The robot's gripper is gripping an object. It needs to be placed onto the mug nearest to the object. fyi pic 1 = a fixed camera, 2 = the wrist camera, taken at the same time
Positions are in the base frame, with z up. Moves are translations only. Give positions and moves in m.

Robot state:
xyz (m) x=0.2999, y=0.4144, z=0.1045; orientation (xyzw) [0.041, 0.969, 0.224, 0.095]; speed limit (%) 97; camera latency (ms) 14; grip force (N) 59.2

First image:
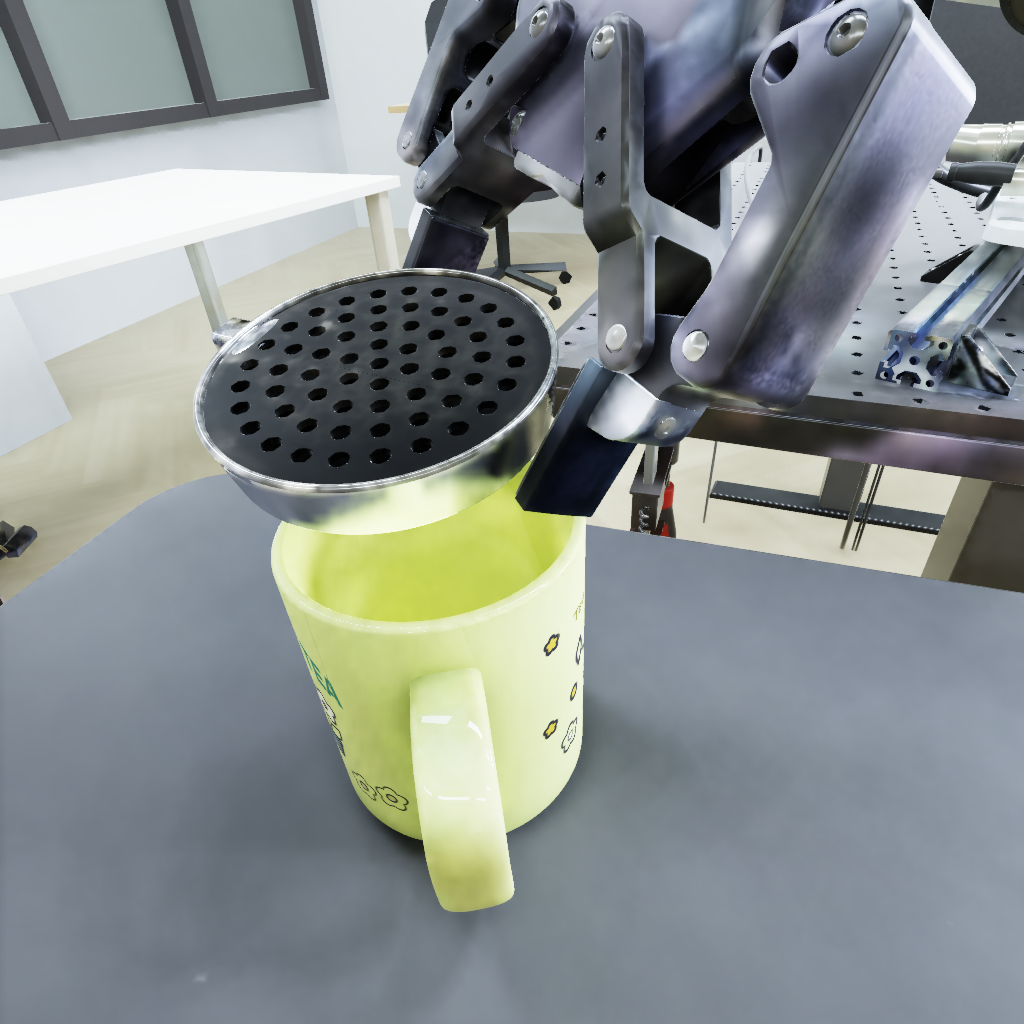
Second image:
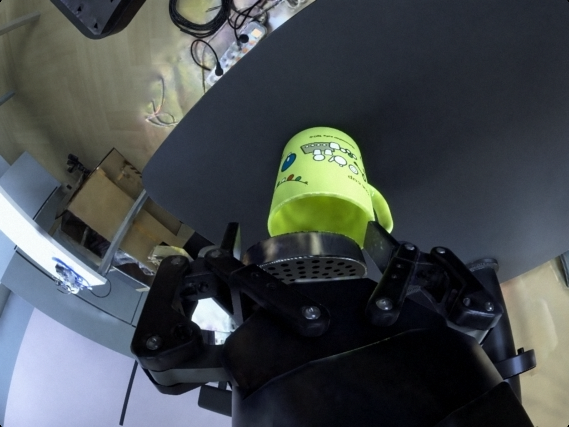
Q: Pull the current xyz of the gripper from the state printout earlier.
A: x=0.2999, y=0.4144, z=0.1045
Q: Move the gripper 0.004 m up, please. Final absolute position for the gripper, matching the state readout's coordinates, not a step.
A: x=0.2999, y=0.4144, z=0.1085
